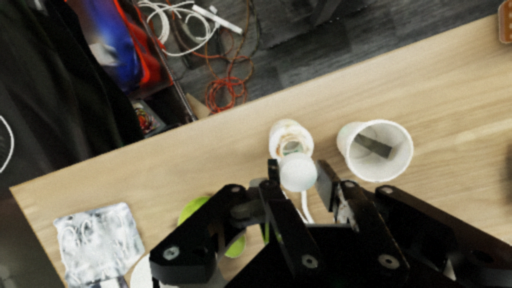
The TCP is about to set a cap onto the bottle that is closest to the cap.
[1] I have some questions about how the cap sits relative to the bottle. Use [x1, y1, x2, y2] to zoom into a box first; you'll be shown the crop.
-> [250, 100, 350, 200]
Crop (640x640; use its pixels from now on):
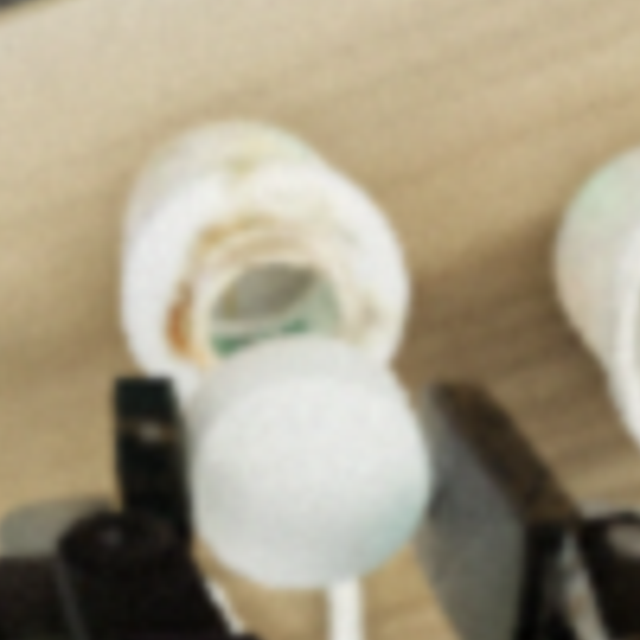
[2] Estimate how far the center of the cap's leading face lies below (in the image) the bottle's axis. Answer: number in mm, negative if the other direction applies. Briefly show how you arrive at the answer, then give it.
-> Leading end at (294, 440), bottle at (278, 332)
Gap along the axis ≈ 29.4 mm
Pushed straight on, it lands at (272, 374)
Its miss has a component of 42.3 px down in the image
Scale that way ≈ 7.19 px/mm
Offset = 42.3 / 7.19 = 5.9 mm
Answer: 5.9
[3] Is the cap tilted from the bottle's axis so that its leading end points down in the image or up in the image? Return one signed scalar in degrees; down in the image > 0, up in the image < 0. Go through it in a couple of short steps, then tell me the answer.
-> Leading end at (294, 440)
10 mm back along its center line: (307, 483)
If it were straight, that would be at (303, 468)
The difference has a component of 16.4 px down in the image
At about 8.75 px/mm, that's 16.4 / 8.75 = 1.9 mm
Its tail end leans asin(1.9 / 10) = 11° that way, so its leading end points up in the image
Answer: -11
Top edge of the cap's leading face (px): (302, 332)
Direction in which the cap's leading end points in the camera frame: [0.02, -0.38, 0.93]
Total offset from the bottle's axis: 5.9 mm
